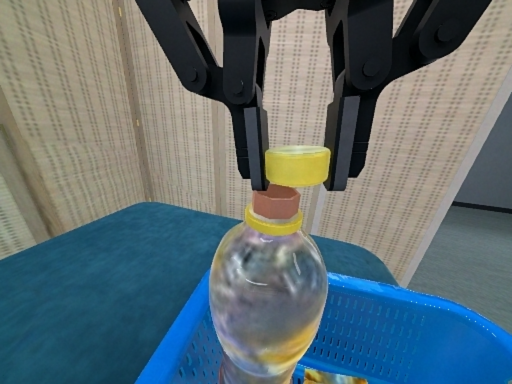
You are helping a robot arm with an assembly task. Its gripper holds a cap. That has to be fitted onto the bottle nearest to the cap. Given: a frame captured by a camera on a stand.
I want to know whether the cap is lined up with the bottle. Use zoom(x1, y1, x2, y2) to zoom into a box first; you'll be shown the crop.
zoom(260, 110, 400, 250)
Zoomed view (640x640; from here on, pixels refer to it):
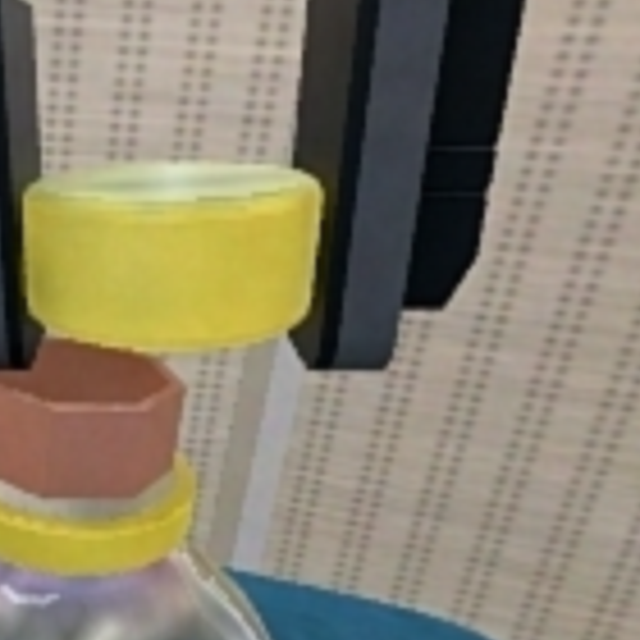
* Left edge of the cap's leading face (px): [28, 306]
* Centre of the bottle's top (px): [72, 369]
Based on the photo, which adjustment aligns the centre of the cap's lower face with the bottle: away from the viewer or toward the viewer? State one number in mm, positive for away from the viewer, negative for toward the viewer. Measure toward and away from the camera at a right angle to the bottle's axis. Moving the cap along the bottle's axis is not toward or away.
-3.5
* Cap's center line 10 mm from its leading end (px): [165, 215]
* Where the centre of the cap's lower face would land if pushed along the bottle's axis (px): [152, 368]
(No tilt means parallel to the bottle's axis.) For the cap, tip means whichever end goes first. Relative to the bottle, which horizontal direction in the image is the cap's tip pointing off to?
Right
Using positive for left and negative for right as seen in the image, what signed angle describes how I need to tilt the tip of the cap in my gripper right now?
6°
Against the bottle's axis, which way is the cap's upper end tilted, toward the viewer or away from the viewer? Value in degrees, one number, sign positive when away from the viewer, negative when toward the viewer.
-3
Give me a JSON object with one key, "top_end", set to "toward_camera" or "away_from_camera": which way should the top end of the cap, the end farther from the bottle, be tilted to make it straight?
{"top_end": "away_from_camera"}
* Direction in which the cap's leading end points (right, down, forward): [0.06, 0.92, 0.38]
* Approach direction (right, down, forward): [-0.06, 0.93, 0.35]
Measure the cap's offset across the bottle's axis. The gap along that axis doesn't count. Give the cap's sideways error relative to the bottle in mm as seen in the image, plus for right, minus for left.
+8.6 mm
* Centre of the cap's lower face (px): [161, 307]
